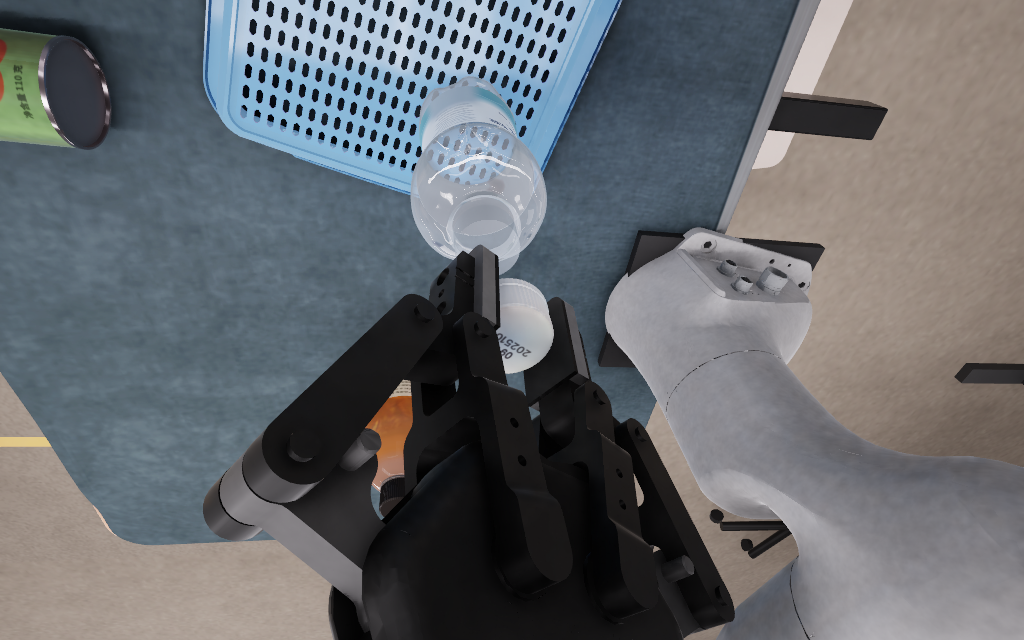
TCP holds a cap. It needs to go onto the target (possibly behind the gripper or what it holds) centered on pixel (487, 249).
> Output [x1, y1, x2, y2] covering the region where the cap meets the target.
[420, 190, 630, 400]
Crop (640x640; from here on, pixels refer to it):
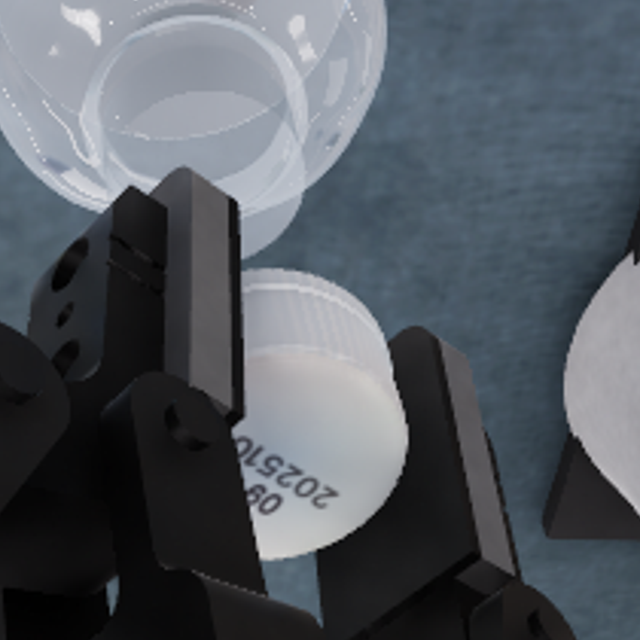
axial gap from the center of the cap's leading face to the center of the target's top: 28 mm
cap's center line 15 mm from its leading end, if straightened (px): (273,465)
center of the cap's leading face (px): (257,382)
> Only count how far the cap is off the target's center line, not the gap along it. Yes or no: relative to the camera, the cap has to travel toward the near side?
Yes
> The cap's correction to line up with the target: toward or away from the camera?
Toward
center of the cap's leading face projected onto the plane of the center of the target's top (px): (233,252)
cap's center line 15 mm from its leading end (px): (277,463)
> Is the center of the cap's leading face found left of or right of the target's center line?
right
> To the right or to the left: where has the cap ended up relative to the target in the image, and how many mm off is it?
To the right, 2 mm
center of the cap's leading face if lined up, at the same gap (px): (227,307)
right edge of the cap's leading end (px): (388,356)
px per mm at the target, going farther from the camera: 7.1
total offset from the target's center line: 11 mm
